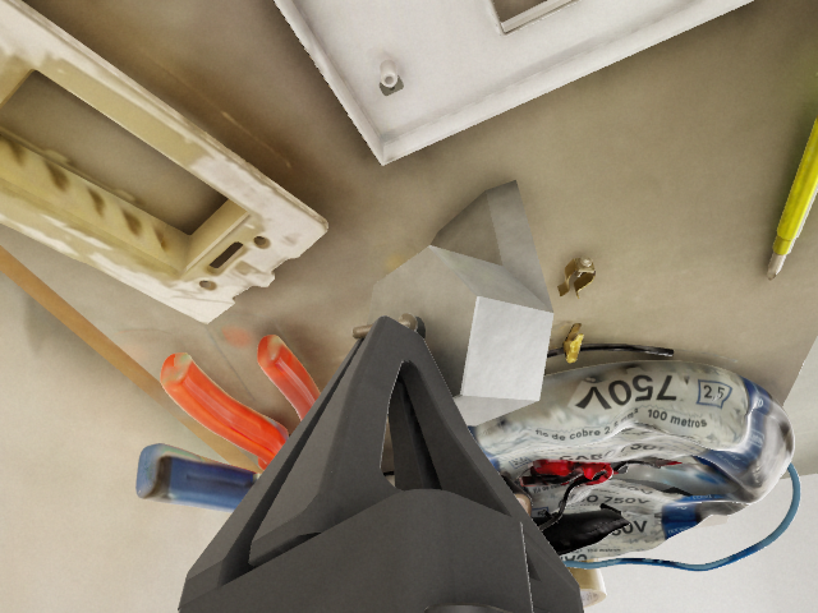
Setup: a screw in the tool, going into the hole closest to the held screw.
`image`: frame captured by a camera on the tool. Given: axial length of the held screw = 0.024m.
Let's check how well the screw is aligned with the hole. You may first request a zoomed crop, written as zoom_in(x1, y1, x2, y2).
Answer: zoom_in(320, 260, 470, 410)
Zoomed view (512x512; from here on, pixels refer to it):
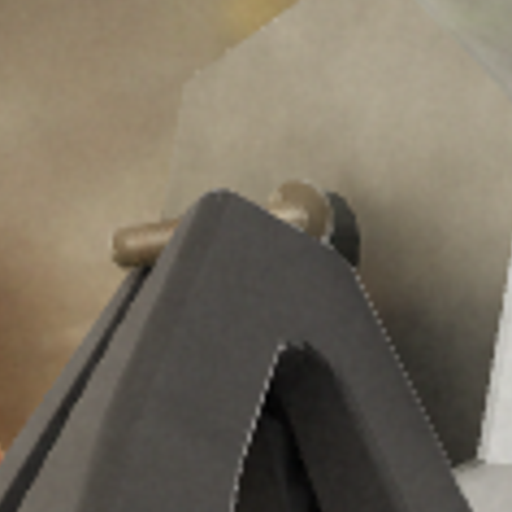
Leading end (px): (309, 216)
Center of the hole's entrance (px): (316, 252)
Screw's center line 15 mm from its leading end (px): (195, 236)
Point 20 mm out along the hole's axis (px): (129, 223)
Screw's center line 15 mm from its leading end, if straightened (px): (170, 192)
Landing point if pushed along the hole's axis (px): (320, 218)
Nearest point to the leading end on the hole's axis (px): (305, 250)
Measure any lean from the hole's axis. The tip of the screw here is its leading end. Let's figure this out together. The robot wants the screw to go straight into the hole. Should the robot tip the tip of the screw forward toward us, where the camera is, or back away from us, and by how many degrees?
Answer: Forward toward us, 13 degrees.
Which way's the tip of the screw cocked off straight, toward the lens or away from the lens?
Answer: Away
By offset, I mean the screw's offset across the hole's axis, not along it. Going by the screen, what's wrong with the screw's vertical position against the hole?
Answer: It's high
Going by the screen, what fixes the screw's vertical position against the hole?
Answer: Bring it lower
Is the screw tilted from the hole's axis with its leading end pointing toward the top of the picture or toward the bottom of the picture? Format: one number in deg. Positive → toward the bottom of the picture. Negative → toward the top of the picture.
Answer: -12
